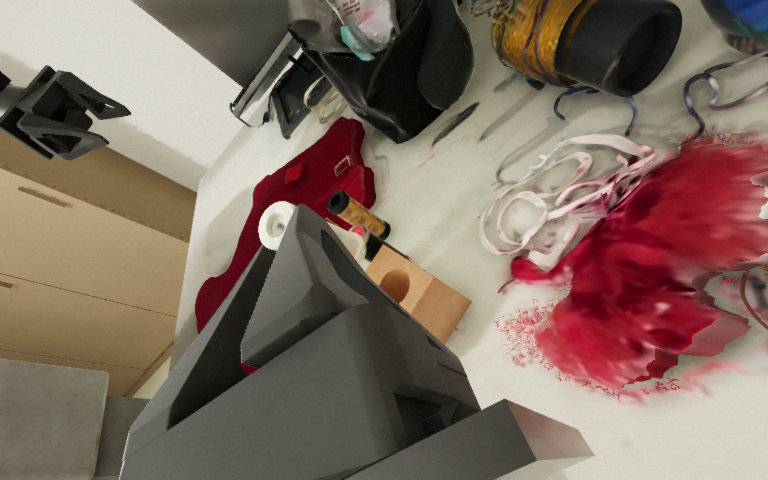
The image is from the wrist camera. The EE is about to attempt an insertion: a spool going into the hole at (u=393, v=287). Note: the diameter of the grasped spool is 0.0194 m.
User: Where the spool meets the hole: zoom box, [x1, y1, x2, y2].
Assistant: [210, 90, 470, 350]
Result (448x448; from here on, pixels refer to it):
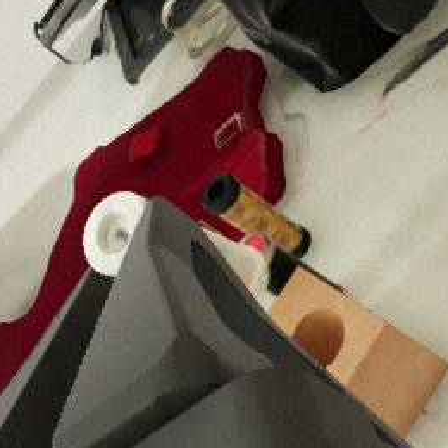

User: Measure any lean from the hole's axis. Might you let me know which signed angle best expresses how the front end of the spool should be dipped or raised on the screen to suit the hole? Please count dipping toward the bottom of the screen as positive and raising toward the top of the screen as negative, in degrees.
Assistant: +6°

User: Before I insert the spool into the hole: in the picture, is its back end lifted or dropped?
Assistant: Dropped

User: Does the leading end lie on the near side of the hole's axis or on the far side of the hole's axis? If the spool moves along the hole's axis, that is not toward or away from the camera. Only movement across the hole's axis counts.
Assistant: far side

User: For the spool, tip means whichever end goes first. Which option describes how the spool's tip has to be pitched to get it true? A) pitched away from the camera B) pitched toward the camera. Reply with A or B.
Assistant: B
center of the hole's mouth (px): (316, 339)
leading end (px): (243, 276)
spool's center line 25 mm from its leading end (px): (197, 260)
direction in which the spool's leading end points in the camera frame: [0.42, 0.21, 0.88]
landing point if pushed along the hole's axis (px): (305, 312)
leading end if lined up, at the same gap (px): (252, 305)
